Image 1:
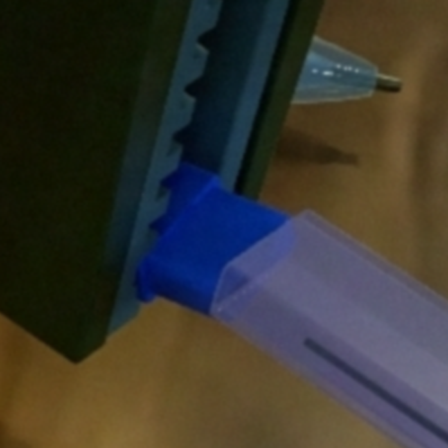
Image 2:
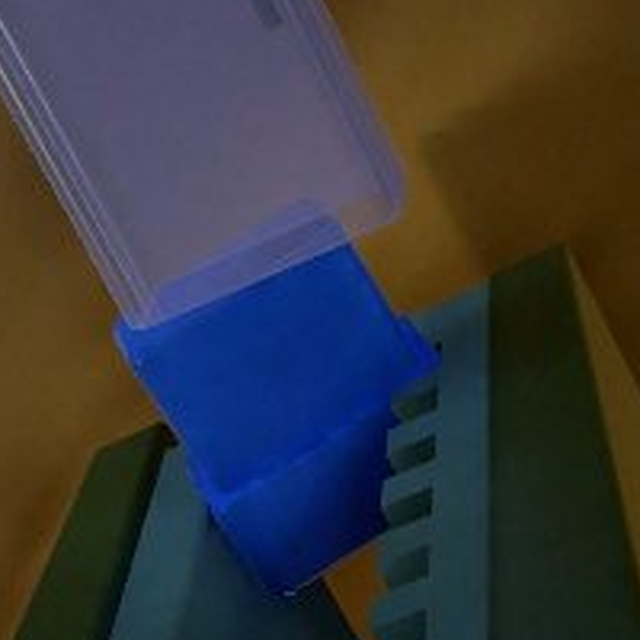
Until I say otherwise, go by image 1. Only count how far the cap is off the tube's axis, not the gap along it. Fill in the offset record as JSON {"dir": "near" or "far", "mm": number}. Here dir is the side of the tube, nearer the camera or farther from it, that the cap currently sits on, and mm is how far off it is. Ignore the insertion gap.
{"dir": "far", "mm": 4.2}

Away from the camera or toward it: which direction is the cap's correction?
Toward the camera.

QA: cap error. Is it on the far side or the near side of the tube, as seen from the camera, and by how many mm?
Far side, 4.2 mm

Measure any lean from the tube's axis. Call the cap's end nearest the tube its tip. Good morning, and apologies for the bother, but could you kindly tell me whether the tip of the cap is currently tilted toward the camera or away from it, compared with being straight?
Toward

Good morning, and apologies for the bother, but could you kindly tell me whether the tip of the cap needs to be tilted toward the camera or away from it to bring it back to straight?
Away

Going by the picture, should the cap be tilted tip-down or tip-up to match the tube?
tip-down

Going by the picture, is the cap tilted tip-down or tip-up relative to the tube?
tip-up

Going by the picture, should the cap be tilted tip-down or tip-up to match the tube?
tip-down
